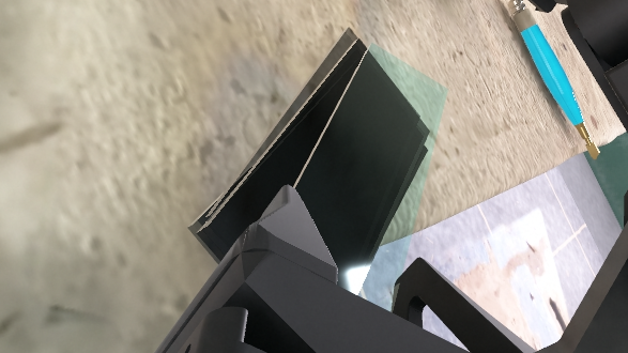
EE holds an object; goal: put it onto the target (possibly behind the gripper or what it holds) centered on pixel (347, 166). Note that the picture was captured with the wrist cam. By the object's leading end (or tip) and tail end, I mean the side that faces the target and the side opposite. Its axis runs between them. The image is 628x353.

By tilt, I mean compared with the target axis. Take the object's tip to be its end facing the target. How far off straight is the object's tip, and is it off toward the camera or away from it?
2.6°, away from the camera
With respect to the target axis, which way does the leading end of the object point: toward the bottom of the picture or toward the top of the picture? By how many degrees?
down, 14.2 degrees
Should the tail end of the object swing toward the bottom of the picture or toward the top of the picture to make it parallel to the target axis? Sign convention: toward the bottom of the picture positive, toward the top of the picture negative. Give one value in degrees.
+14.2
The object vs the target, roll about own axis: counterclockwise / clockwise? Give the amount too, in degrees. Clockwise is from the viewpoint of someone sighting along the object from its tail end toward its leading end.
counterclockwise, 3.8 degrees
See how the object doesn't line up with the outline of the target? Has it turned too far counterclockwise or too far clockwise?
counterclockwise
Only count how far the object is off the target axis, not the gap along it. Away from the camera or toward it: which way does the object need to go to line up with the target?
toward
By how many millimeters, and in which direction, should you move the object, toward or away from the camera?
6.0 mm toward the camera
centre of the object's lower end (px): [376, 150]
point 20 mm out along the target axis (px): [382, 148]
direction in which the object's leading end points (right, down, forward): [-0.53, 0.57, 0.63]
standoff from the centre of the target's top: 13.0 mm
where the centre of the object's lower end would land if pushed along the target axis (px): [354, 161]
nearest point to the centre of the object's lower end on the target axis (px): [369, 154]
